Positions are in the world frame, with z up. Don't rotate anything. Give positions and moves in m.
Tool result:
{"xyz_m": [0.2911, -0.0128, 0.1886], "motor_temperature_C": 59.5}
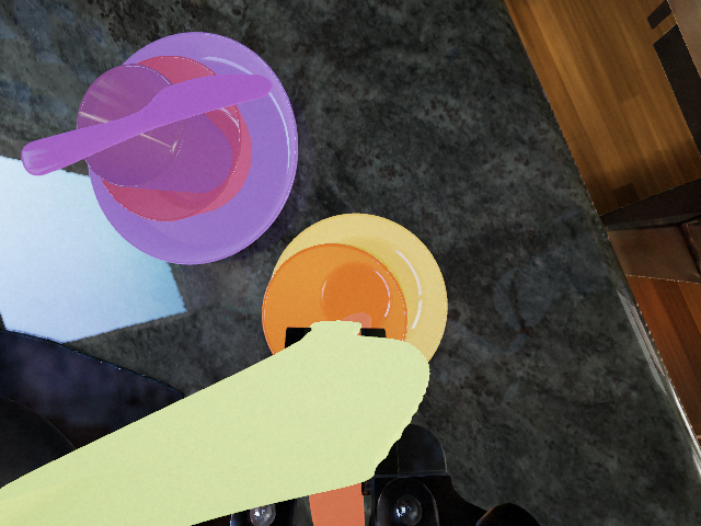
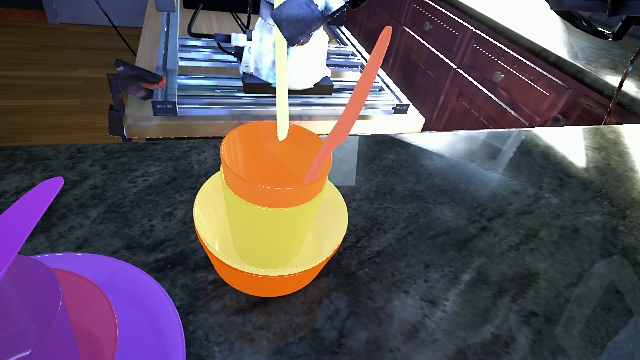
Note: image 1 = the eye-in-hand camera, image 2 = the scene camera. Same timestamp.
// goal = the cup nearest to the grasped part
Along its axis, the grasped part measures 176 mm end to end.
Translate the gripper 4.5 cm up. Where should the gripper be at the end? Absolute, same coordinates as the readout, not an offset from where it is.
[0.2911, -0.0128, 0.2336]
